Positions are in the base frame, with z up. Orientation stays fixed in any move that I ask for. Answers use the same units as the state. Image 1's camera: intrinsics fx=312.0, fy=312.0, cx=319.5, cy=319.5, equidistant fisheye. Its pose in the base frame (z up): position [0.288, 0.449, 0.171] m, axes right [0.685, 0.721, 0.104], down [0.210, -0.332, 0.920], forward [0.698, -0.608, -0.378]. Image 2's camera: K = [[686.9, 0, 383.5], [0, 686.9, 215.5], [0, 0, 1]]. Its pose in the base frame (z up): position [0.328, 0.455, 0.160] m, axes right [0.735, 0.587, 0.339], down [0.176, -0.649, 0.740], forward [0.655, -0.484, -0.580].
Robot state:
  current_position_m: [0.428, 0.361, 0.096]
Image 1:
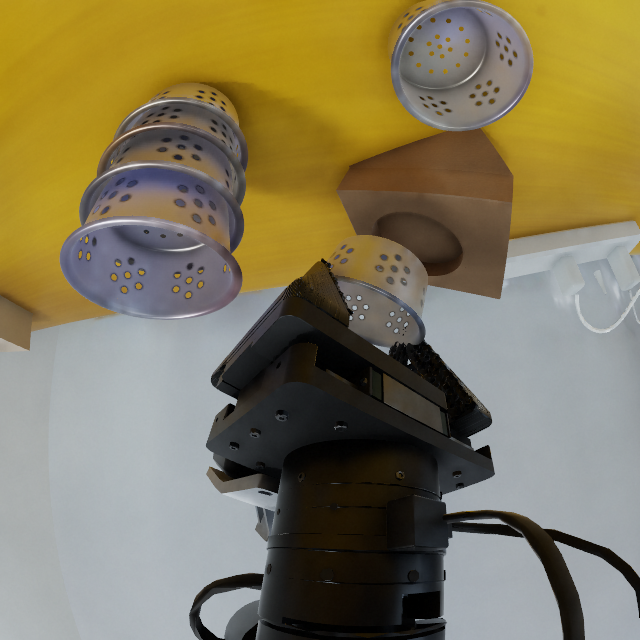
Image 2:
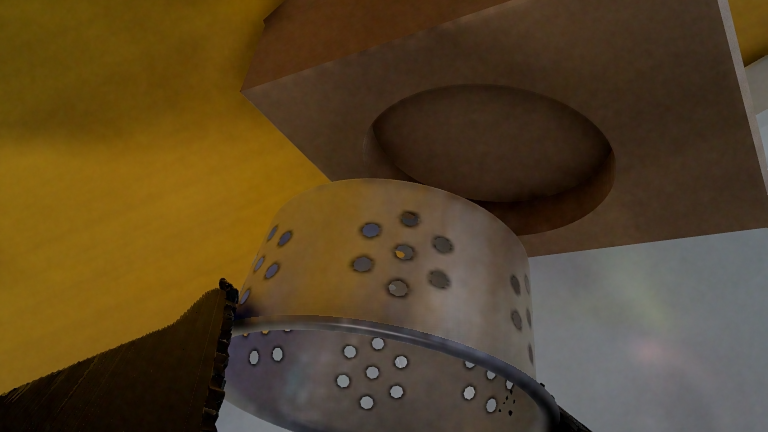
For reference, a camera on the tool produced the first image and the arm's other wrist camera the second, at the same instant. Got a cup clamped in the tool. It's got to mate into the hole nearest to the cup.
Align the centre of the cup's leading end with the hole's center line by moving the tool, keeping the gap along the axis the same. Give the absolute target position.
[0.447, 0.363, 0.104]
